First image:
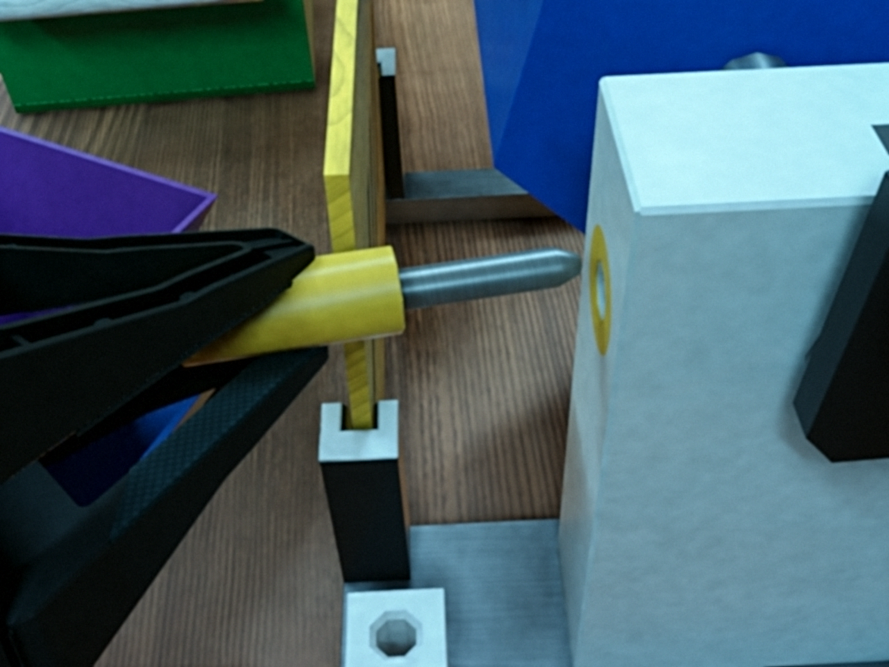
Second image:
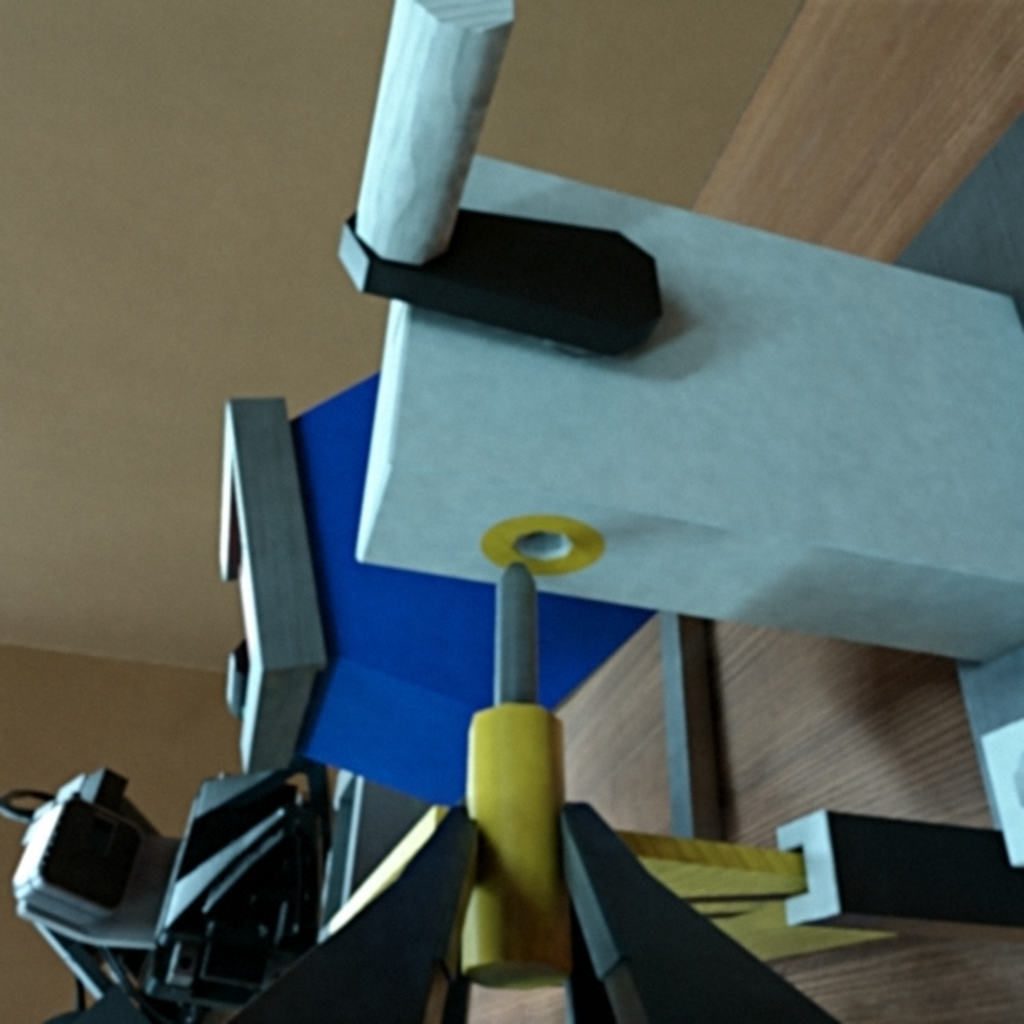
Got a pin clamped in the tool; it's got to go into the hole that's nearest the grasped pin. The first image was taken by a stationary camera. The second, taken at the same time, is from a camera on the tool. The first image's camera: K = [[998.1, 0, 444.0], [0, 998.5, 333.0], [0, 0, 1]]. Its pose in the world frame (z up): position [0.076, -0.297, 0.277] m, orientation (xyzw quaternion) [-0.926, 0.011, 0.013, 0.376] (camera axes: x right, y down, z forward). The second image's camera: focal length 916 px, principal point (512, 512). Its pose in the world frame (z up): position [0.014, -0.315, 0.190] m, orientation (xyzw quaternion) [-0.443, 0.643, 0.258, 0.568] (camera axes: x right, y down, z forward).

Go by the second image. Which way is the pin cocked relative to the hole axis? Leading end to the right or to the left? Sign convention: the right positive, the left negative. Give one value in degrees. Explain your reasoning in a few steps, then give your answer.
Leading end at (517, 566)
50 mm back along its center line: (516, 798)
If it were straight, that would be at (509, 813)
The difference has a component of 7.0 px to the right
At about 5.73 px/mm, that's 7.0 / 5.73 = 1.2 mm
Its back end leans asin(1.2 / 50) = 1° that way, so its leading end points to the left
Answer: -1

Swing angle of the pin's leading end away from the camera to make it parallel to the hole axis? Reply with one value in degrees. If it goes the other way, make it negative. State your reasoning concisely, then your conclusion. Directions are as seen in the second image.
If it were straight, the pin would be seen about 61° from end-on
It's seen about 52° from end-on
Its back end leans 61 - 52 = 9° nearer to the camera, so its leading end points further from the camera
Answer: -9

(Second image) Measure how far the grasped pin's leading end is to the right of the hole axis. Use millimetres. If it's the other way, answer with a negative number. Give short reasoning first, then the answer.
Leading end at (517, 566), hole at (542, 547)
Gap along the axis ≈ 3.8 mm
Pushed straight in, it lands at (517, 550)
Its miss has a component of 24.8 px to the left
Scale that way ≈ 4.8 px/mm
Offset = 24.8 / 4.8 = 5.2 mm
Answer: -5.2

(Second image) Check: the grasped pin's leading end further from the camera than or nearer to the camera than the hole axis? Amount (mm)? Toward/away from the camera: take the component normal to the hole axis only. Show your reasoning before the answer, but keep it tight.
The second image: leading end at (517, 566), hole at (542, 547)
The first image: leading end at (579, 263), hole at (599, 290)
Let g be the gap along the axis, d the offset away from the second image's camera, and s the offset to the right in the second image
s ≈ -5.2 mm
In the second image it looks 4.1 mm out along the axis: 0.87 g + 0.5 d + 0.01 s = 4.1
In the first image it looks -5.4 mm across the axis (down is positive): -0.46 d + 0.89 s = -5.4
Solving: g = 3.8 mm, d = 1.7 mm
Answer: 1.7 mm further
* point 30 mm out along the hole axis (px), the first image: (447, 298)
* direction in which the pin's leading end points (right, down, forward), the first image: [0.98, -0.15, 0.13]
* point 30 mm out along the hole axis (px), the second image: (540, 684)
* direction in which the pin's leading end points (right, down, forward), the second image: [0.01, -0.75, 0.66]
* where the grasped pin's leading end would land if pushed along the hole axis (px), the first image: (599, 262)
